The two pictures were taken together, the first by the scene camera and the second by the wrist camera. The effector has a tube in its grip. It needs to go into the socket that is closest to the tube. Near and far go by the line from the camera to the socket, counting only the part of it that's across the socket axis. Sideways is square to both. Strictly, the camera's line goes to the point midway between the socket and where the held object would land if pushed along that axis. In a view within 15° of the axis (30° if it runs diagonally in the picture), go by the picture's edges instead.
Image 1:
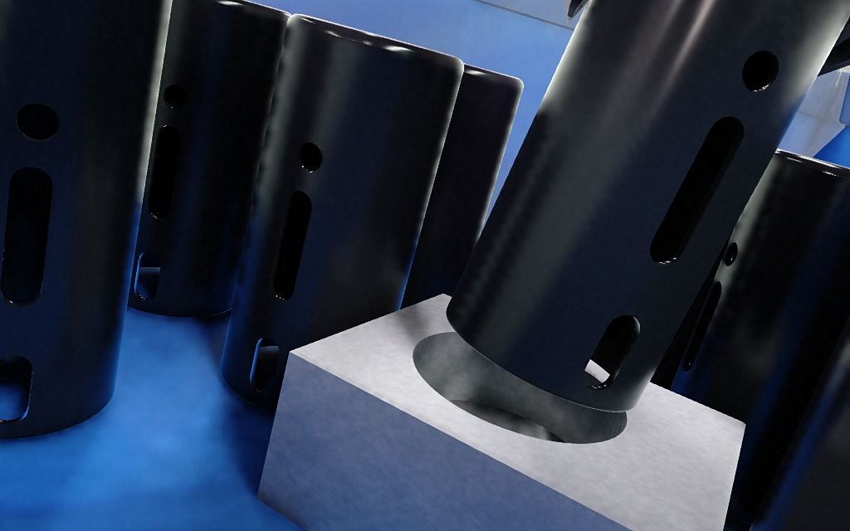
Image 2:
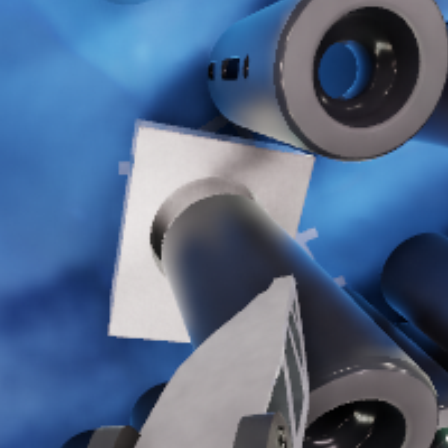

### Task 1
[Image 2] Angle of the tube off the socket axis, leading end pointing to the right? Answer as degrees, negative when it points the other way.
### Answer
-1
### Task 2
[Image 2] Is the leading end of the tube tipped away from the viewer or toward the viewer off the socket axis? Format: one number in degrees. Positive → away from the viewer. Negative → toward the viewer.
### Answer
-9
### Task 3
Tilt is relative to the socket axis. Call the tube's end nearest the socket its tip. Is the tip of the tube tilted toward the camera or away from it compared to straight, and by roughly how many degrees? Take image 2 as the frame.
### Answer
Toward the camera, 9°
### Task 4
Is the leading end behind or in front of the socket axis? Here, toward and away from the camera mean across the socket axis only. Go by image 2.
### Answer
behind
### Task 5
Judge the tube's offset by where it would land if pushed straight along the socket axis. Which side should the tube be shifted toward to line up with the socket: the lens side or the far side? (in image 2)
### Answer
the lens side
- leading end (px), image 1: (539, 354)
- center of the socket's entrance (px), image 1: (518, 380)
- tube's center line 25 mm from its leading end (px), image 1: (583, 266)
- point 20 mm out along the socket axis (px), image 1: (542, 308)
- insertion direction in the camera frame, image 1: [-0.25, 0.93, 0.28]
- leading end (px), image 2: (219, 249)
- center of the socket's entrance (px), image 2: (211, 238)
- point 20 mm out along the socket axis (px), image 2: (220, 253)
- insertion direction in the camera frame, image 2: [-0.16, -0.31, 0.94]
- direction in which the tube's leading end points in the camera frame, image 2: [-0.24, -0.43, 0.87]
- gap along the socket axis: 7.6 mm
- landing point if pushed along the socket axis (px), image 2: (216, 243)
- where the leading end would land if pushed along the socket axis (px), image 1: (530, 381)
